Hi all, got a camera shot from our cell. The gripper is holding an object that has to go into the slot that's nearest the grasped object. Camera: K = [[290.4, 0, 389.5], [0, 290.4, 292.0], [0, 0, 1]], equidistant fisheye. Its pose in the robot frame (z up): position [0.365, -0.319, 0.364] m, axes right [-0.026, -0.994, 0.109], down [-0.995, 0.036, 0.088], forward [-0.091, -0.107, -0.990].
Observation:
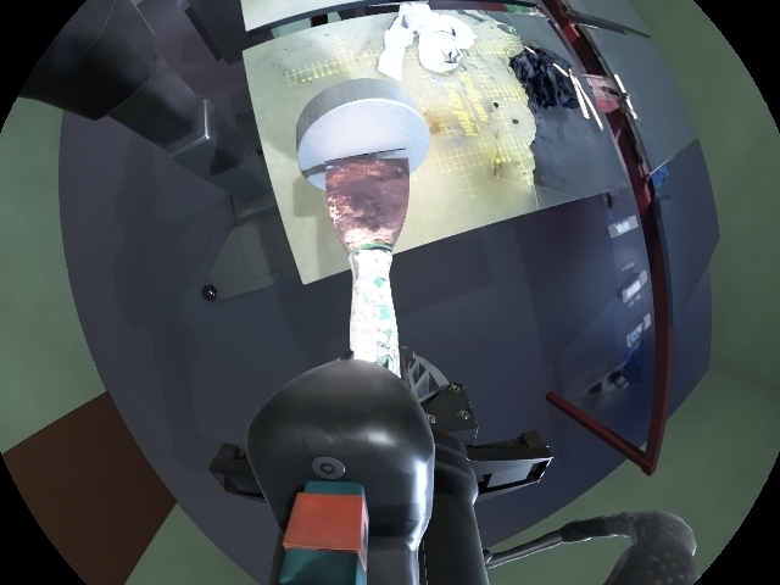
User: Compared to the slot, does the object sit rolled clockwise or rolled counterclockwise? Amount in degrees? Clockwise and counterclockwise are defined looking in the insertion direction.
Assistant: 1 degree counterclockwise

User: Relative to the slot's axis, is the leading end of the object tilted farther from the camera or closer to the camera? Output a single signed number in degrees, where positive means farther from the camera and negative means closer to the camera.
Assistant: +5

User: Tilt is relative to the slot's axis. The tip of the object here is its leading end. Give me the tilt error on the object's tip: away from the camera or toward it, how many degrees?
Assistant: Away from the camera, 5°

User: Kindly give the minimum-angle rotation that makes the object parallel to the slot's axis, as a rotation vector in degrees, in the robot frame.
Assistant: [4, -3, 8]

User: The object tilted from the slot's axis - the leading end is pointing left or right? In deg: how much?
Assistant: 9 degrees right

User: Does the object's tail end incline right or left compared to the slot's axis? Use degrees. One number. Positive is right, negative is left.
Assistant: -9

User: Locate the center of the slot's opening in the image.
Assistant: [365, 154]

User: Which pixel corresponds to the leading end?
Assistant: [366, 159]

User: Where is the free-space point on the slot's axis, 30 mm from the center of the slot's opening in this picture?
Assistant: [371, 176]

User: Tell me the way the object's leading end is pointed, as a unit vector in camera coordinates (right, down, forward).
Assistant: [-0.07, -0.93, 0.35]

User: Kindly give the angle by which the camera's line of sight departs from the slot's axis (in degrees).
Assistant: 46

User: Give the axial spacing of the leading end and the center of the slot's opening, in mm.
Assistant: 7.0

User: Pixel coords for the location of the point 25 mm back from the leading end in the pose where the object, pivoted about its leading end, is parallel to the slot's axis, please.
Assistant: [371, 178]

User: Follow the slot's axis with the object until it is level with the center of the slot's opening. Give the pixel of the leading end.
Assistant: [365, 154]
